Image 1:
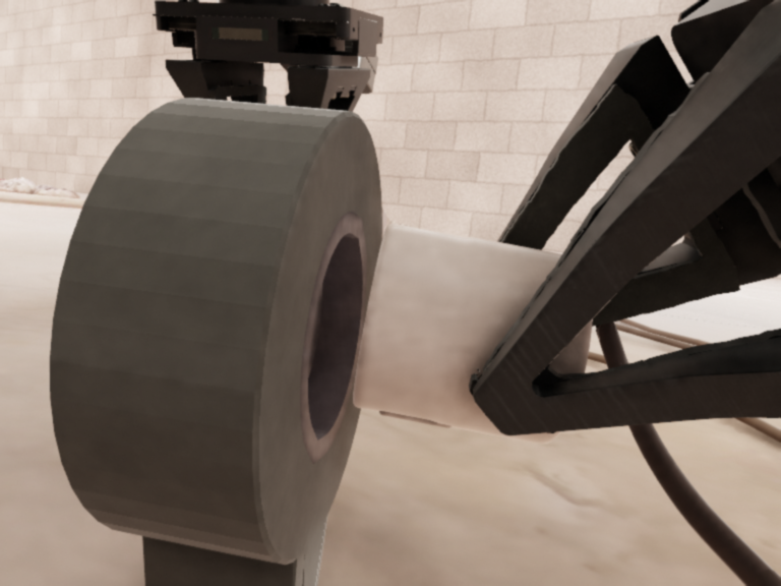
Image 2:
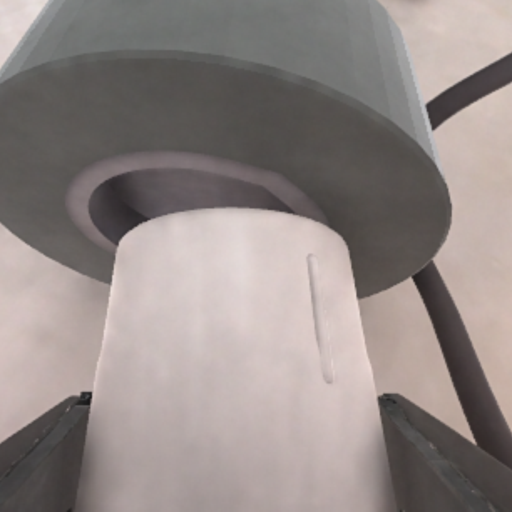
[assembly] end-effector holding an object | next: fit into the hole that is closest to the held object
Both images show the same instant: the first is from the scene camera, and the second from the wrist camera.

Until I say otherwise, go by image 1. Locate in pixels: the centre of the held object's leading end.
(370, 314)
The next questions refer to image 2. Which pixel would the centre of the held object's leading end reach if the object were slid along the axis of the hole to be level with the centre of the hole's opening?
(233, 228)
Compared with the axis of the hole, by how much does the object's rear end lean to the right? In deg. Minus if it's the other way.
7
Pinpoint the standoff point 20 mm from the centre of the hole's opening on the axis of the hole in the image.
(175, 339)
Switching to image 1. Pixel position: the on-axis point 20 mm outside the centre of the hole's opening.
(431, 347)
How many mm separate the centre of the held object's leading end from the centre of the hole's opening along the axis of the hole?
5 mm
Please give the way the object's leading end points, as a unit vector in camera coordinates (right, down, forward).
[-0.98, -0.19, 0.01]
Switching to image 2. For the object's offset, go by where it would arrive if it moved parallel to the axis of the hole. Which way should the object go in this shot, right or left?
It should go left.
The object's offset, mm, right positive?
7 mm
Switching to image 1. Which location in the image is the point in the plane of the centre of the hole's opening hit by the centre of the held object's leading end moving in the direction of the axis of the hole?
(348, 311)
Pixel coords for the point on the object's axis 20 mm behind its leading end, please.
(457, 330)
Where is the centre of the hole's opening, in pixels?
(339, 334)
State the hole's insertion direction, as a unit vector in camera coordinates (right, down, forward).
[-0.98, -0.13, 0.15]
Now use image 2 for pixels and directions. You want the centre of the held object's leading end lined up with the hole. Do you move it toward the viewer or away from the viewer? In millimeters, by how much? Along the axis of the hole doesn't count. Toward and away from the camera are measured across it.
4 mm away
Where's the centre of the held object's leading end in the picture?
(231, 252)
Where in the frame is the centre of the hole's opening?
(195, 231)
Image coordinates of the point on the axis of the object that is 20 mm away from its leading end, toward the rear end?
(232, 379)
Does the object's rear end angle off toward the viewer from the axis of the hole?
No
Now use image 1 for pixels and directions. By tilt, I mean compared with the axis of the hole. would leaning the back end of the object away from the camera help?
no
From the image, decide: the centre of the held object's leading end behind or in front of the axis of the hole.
Behind
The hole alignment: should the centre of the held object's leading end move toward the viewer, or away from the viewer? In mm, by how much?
6 mm toward
